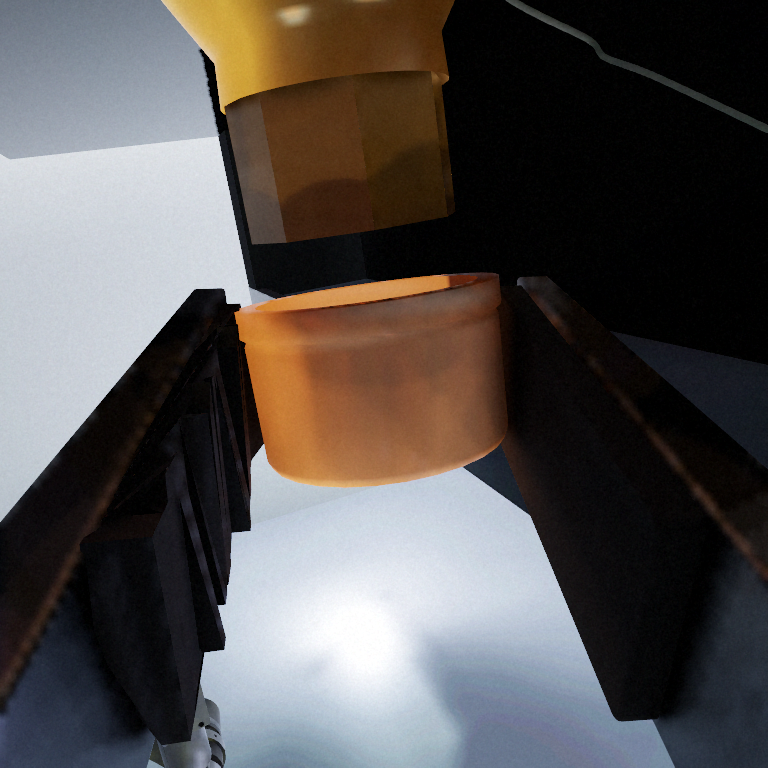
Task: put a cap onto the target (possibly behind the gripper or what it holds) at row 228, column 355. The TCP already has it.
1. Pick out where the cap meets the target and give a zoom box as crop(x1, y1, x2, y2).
crop(160, 110, 590, 540)
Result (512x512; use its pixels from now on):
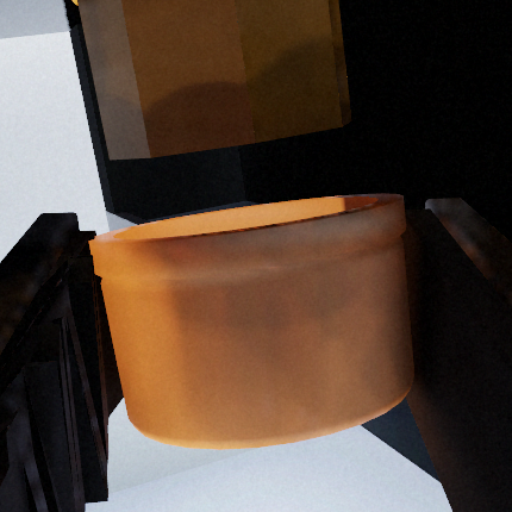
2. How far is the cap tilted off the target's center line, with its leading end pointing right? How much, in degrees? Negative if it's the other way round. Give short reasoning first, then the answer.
Leading end at (245, 216)
10 mm back along its center line: (259, 314)
If it were straight, that would be at (260, 312)
The difference has a component of 0.8 px left
At about 9.75 px/mm, that's 0.8 / 9.75 = 0.1 mm
Its tail end leans asin(0.1 / 10) = 1° that way, so its leading end points right
=> 1
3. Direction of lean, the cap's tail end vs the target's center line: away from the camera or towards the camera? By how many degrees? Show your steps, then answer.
Leading end at (245, 216)
10 mm back along its center line: (259, 314)
If it were straight, that would be at (260, 312)
The difference has a component of 2.0 px towards the camera
At about 2.65 px/mm, that's 2.0 / 2.65 = 0.8 mm
Its tail end leans asin(0.8 / 10) = 5° that way, so its leading end points away from the camera
=> 5 deg towards
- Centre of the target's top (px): (232, 141)
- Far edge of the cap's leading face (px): (244, 206)
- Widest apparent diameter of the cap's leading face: 317 px
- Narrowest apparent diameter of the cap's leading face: 24 px
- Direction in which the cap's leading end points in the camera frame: [-0.14, -0.97, -0.22]
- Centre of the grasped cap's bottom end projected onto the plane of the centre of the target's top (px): (234, 144)
